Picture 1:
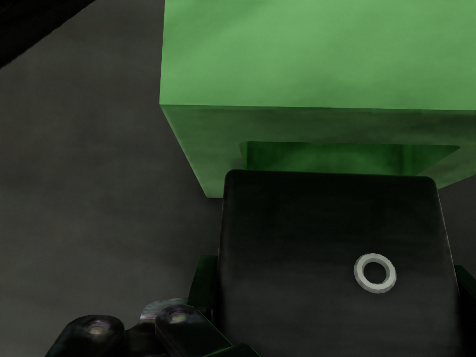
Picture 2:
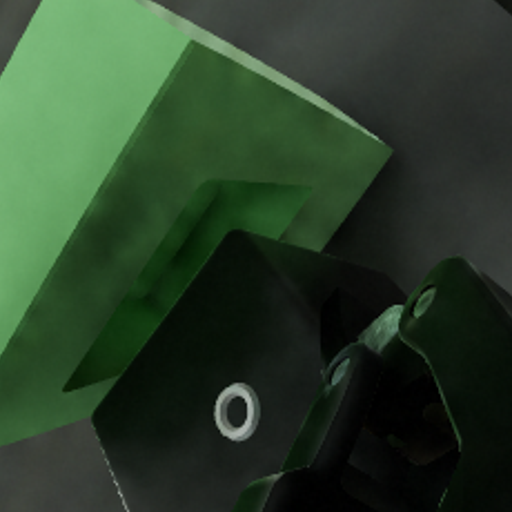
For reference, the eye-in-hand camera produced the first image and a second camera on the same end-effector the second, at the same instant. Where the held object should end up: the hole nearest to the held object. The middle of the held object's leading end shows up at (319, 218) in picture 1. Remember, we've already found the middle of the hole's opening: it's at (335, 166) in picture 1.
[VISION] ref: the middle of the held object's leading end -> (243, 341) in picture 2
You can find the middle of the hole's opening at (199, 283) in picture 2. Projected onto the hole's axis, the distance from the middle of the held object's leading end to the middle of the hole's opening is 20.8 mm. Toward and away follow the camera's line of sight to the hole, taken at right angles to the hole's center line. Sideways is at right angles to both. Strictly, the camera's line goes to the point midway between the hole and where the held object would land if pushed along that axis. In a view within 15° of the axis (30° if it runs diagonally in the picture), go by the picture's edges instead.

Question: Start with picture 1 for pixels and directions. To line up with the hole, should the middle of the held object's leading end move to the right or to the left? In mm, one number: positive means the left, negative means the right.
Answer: -6.4
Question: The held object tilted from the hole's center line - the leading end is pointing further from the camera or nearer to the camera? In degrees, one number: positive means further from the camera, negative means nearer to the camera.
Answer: 23
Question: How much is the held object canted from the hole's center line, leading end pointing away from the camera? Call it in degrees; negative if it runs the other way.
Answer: 23
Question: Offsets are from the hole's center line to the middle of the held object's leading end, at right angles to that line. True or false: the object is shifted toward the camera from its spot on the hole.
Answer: False
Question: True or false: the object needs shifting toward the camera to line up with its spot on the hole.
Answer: True
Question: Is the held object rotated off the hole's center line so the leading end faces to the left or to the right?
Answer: Left
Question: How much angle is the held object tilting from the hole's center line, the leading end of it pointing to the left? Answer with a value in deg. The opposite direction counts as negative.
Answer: 3
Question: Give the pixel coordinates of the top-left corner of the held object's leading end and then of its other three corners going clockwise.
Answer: (228, 165), (442, 173), (387, 257), (230, 250)
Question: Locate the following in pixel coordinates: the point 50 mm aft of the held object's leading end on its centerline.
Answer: (327, 342)
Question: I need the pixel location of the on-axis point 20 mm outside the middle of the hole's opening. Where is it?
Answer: (335, 215)
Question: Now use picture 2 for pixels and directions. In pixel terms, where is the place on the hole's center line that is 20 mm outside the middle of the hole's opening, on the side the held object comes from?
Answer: (245, 328)
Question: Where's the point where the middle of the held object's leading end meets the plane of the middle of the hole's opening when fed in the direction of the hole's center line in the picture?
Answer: (197, 296)
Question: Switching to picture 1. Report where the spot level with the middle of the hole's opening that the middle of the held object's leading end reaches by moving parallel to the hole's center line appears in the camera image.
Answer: (319, 168)
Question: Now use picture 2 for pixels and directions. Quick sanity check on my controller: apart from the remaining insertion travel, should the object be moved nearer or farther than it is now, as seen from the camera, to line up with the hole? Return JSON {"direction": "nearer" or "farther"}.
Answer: {"direction": "nearer"}
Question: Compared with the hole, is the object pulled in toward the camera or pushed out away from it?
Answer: Pushed out
